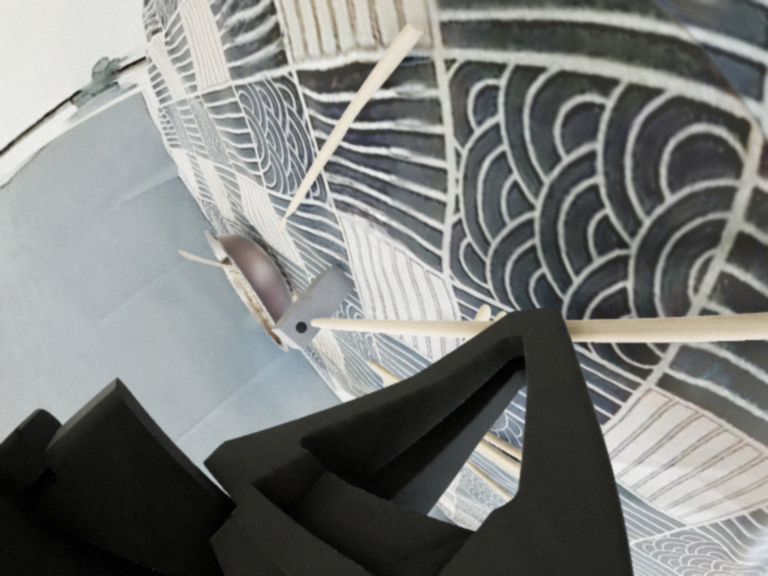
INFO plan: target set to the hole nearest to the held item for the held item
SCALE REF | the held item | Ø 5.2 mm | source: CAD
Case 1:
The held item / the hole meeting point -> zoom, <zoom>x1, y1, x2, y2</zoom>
<zoom>260, 260, 360, 360</zoom>
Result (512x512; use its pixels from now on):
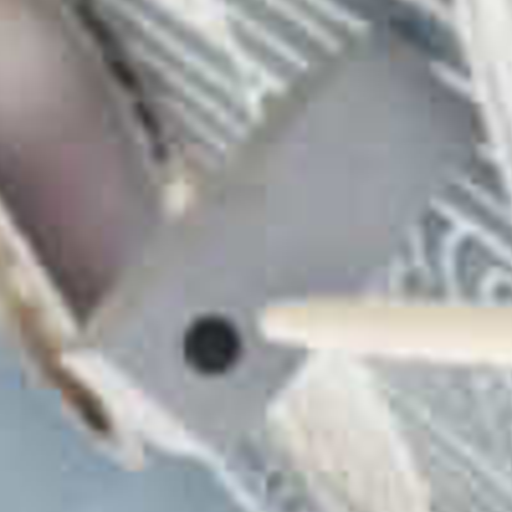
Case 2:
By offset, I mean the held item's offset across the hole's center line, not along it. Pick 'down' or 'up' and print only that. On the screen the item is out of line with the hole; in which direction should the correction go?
down
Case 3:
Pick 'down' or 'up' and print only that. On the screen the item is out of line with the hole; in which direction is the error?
up
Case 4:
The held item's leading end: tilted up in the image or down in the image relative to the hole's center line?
up
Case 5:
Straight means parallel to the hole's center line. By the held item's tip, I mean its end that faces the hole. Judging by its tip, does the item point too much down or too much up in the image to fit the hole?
up
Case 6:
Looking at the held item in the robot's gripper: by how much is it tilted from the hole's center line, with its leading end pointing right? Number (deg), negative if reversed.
-13
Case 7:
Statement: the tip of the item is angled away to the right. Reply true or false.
false
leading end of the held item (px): [272, 320]
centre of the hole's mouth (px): [212, 346]
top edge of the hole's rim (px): [212, 316]
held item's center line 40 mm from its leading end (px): [477, 332]
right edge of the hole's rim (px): [241, 347]
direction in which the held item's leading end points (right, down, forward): [-0.61, 0.06, 0.79]
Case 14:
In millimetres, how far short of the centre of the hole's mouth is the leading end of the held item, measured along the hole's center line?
Unclear from nearly end-on: roughly 2 to 22 mm. A look from the side would settle it.
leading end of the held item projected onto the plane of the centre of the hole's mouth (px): [252, 324]
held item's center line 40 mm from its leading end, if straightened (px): [383, 302]
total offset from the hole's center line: 5 mm
